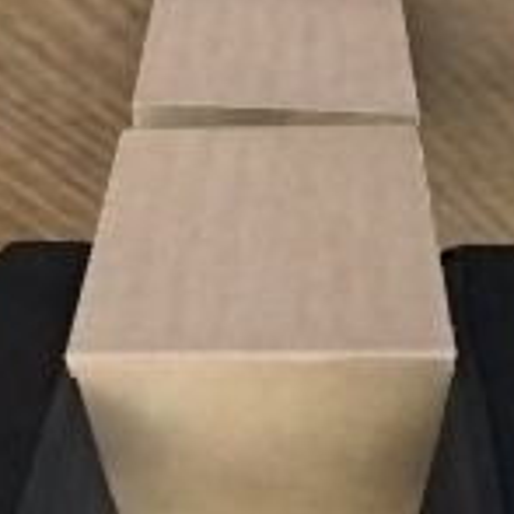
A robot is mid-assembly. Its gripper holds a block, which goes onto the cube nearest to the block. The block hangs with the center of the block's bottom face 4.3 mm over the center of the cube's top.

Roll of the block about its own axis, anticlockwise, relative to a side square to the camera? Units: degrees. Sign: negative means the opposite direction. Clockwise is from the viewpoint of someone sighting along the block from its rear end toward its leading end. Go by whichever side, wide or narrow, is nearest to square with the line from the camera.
2.8
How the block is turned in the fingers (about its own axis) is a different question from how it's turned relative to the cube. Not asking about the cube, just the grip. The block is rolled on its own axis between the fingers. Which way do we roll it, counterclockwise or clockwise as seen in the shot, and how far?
Clockwise, 2.3°
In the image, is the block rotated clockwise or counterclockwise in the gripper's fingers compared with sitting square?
counterclockwise
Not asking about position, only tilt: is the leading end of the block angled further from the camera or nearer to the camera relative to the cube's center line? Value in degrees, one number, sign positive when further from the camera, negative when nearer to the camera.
1.1
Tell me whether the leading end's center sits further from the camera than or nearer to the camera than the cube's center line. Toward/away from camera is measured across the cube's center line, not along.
nearer
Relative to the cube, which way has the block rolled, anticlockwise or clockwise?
anticlockwise
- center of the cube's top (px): (272, 213)
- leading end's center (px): (273, 228)
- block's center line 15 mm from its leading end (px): (271, 335)
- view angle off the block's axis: 44.1 degrees
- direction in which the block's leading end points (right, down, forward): [0.00, -0.73, 0.69]
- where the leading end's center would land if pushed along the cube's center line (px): (274, 201)
